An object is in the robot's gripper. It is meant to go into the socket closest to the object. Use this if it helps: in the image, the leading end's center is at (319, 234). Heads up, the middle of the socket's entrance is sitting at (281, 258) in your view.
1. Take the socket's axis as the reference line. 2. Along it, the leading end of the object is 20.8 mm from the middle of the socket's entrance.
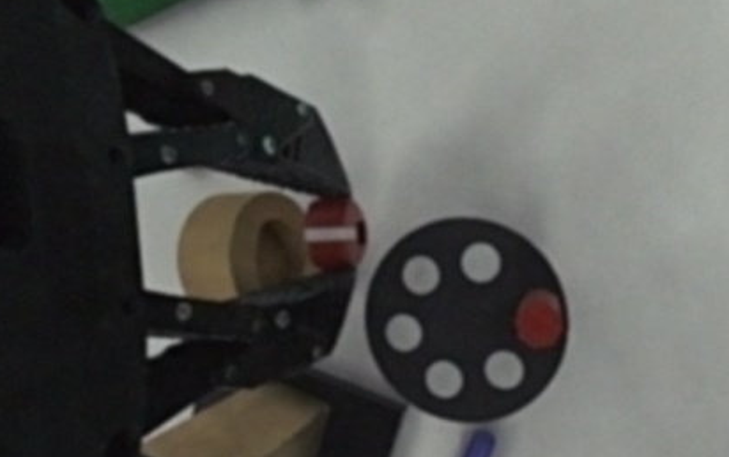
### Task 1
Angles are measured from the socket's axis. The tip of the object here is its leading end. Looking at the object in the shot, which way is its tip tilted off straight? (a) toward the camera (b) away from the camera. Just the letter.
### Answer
a
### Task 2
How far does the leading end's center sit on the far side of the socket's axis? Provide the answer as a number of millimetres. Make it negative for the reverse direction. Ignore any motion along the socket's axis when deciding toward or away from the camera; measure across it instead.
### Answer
-0.5
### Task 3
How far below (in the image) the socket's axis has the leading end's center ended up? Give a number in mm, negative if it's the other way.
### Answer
-10.7
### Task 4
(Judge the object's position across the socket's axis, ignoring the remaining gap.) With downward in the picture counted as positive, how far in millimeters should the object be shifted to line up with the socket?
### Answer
+10.7 mm
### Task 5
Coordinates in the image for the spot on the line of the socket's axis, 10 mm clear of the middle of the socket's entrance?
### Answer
(300, 257)
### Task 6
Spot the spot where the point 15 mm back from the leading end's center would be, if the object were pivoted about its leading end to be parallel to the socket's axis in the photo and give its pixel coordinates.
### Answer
(348, 233)
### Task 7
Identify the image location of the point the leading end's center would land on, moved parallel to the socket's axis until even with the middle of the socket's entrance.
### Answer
(279, 236)
